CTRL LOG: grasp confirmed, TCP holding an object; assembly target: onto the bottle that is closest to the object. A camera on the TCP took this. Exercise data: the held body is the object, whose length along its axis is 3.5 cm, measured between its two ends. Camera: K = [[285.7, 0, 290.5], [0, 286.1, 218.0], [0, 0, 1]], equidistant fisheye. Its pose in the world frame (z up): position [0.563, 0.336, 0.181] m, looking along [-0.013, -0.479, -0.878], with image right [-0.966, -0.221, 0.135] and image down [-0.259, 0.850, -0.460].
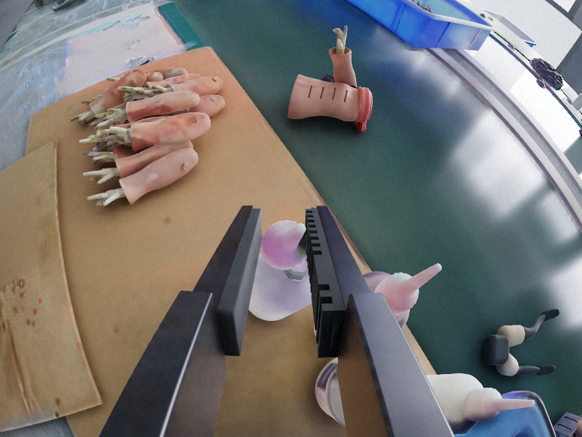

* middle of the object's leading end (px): [282, 247]
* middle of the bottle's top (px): [298, 260]
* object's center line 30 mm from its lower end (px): [295, 231]
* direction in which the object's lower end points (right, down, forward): [-0.14, 0.24, 0.96]
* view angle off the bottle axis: 21 degrees
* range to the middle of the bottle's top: 11.3 cm
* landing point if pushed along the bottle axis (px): [280, 255]
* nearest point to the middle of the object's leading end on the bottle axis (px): [302, 253]

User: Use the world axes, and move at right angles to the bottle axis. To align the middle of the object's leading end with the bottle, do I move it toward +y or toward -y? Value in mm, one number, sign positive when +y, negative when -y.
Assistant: 0

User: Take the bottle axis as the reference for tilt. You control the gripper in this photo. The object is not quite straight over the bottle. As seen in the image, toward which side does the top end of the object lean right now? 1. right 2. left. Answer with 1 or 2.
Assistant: 1

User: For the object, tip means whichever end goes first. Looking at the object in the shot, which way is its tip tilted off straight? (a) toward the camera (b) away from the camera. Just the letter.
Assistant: b

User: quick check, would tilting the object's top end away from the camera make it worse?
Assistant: no

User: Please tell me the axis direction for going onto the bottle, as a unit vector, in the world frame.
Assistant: [0.00, 0.00, -1.00]

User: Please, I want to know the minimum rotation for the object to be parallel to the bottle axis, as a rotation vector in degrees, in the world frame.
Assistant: [13, 4, 0]

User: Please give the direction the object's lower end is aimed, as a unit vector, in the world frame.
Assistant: [0.06, -0.23, -0.97]
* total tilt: 14 degrees
